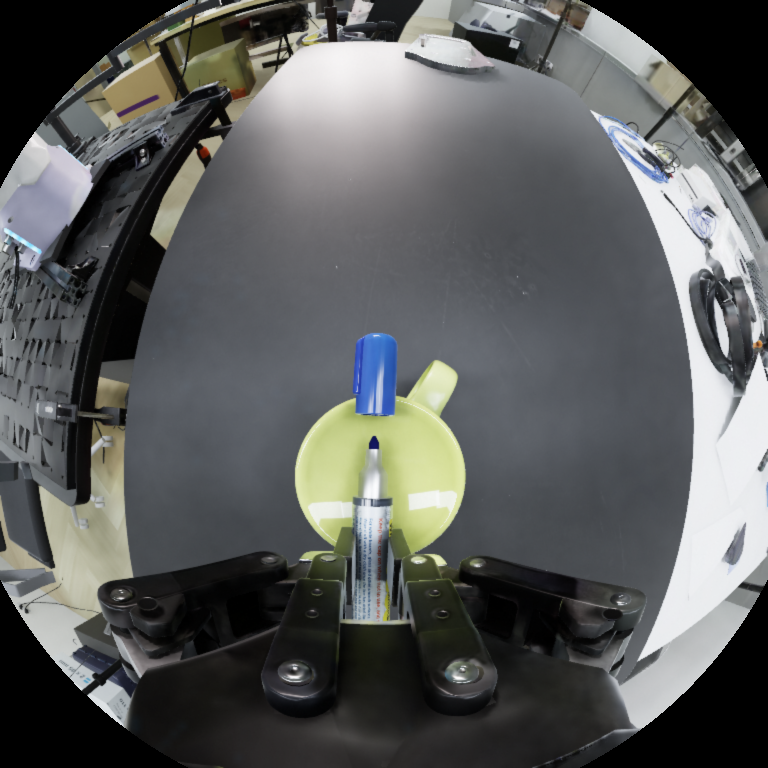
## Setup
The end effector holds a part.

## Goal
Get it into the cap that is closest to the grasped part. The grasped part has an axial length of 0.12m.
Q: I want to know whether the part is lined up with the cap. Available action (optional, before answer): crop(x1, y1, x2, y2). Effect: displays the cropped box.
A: crop(330, 400, 430, 500)
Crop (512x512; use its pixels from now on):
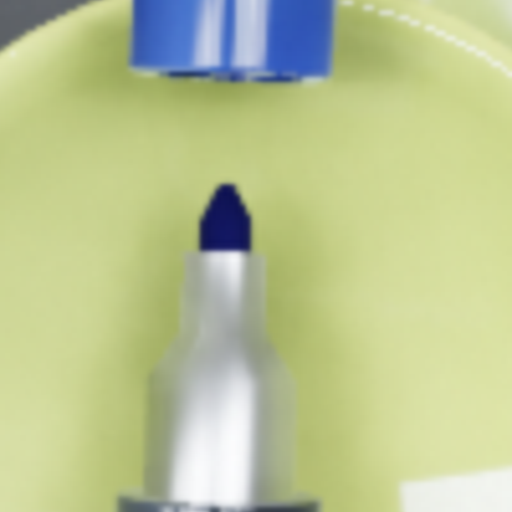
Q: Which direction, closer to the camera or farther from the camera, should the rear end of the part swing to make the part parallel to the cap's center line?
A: Farther
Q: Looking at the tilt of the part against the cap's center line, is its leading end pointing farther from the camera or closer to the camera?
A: Farther
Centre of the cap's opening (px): (230, 76)
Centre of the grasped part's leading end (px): (227, 182)
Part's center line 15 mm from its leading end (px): (222, 353)
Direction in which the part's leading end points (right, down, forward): [0.02, -0.96, 0.26]
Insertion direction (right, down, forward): [0.04, -0.99, 0.15]
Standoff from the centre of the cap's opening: 9.2 mm
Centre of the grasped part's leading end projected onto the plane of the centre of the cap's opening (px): (231, 77)
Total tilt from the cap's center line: 6°
